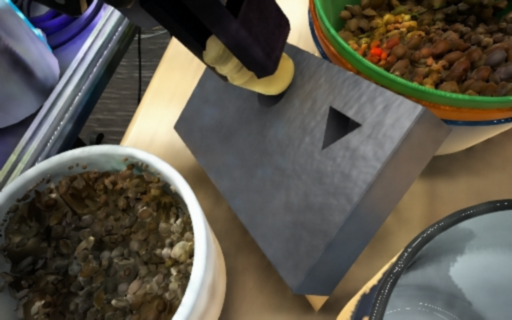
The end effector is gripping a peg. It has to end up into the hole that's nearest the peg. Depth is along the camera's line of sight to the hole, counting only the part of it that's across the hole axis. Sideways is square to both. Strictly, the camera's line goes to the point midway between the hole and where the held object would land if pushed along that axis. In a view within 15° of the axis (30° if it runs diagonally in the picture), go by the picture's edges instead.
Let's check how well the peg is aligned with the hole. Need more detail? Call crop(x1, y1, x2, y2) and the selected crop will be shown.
crop(160, 0, 350, 190)
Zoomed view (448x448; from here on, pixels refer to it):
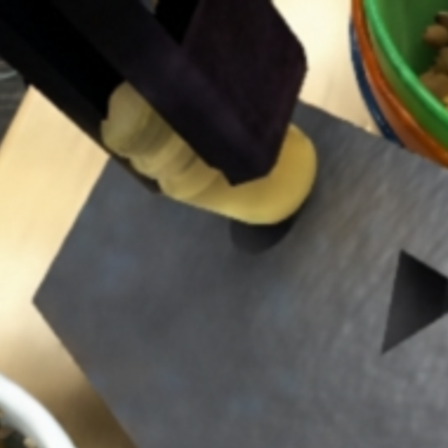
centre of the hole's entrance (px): (269, 200)
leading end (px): (284, 179)
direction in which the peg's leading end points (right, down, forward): [0.73, 0.13, 0.67]
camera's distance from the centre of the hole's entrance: 13.3 cm
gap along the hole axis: 0.0025 m
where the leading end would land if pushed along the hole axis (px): (296, 186)
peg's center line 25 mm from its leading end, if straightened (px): (149, 95)
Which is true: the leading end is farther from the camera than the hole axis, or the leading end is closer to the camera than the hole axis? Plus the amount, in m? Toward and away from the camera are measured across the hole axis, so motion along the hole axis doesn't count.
closer, 0.0040 m
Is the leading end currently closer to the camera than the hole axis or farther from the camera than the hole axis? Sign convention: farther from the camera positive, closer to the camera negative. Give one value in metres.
-0.0040
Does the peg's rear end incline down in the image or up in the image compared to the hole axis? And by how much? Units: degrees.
down, 7.3 degrees
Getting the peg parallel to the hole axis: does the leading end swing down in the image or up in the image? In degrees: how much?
down, 7.3 degrees
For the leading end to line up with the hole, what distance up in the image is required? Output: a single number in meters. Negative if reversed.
-0.0038
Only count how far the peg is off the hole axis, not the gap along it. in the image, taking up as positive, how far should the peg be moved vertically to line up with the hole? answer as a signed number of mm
-3.8 mm
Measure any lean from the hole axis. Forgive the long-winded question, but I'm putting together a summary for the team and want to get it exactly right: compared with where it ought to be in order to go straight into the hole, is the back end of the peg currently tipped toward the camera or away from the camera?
Toward
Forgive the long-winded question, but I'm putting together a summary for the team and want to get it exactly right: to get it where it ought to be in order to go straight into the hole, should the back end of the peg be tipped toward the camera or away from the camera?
Away
